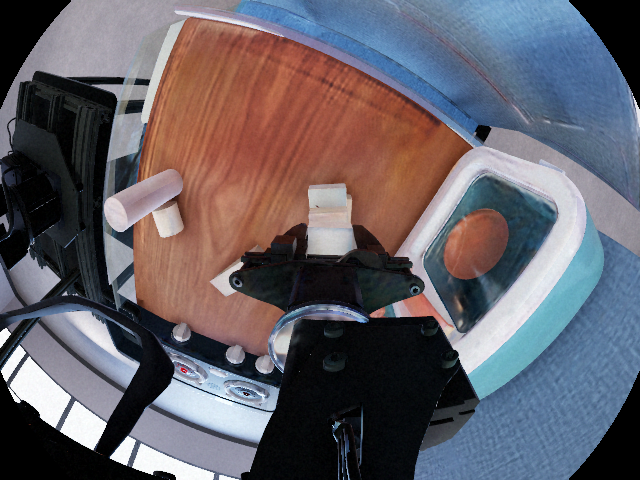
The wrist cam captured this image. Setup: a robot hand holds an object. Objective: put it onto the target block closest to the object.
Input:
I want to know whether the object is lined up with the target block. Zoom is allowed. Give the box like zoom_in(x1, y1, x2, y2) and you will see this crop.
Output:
zoom_in(280, 170, 380, 270)
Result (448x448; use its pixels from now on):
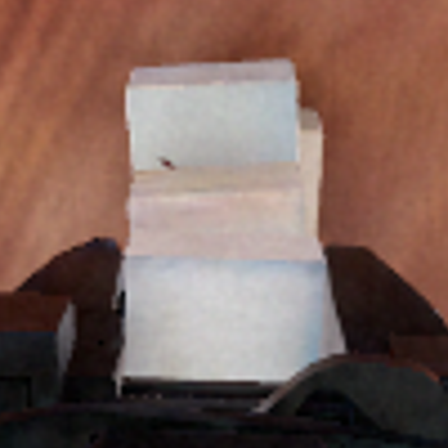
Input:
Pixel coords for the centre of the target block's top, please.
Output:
[221, 273]
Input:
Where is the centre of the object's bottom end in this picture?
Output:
[222, 316]
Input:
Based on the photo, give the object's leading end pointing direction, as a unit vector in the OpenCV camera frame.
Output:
[0.04, -0.33, 0.94]
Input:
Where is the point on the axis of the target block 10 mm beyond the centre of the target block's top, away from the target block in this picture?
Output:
[221, 299]
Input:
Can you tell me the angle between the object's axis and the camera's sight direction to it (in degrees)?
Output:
19
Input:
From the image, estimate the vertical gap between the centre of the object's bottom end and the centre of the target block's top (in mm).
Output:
11
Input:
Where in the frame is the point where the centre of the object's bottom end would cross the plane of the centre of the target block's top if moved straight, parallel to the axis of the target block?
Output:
[222, 287]
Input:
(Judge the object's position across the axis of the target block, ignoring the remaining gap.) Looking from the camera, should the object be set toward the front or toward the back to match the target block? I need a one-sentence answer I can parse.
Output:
It should be set toward the front.
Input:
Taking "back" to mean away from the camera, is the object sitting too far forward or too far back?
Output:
too far back
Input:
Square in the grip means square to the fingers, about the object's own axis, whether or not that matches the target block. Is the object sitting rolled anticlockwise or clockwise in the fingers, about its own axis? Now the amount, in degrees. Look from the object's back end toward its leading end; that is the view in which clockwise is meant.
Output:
0 degrees
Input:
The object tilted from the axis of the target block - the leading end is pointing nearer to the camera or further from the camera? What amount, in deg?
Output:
9 degrees further
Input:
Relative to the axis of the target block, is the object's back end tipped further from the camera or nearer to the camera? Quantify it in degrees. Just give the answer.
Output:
9 degrees nearer
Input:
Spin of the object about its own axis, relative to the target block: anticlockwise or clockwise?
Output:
Clockwise
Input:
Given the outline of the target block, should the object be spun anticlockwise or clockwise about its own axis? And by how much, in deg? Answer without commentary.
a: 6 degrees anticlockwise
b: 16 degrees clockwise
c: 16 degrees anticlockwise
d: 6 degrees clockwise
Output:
a
